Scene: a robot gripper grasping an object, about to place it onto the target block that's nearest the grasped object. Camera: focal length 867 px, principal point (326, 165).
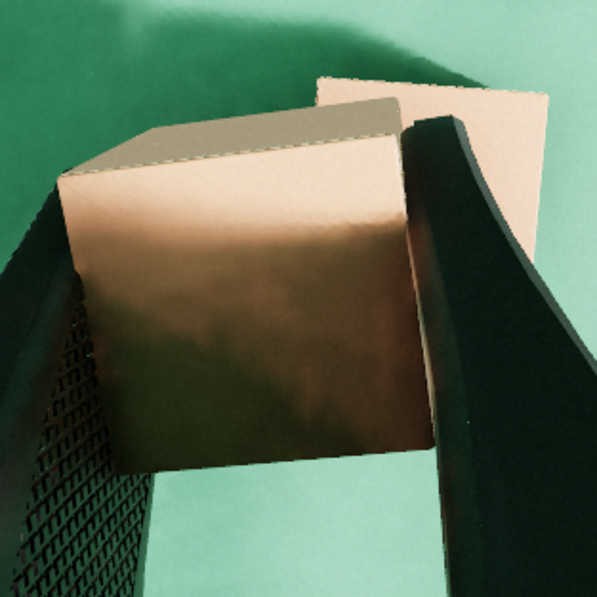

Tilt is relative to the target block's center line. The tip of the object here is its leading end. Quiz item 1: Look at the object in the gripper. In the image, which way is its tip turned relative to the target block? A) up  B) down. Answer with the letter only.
A
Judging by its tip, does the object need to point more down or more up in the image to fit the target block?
down
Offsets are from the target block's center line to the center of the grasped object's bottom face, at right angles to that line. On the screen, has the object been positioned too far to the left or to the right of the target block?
It has been positioned too far to the left.
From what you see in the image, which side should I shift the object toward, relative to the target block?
The right
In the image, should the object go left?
No
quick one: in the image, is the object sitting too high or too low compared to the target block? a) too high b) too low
b
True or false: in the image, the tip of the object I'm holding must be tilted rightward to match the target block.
False
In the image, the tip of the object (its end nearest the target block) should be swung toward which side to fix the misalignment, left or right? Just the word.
left
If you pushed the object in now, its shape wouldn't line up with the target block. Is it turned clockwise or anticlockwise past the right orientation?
It's turned anticlockwise past it.
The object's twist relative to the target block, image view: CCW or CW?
CCW
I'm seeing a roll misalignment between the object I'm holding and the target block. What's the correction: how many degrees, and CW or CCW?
12° CW
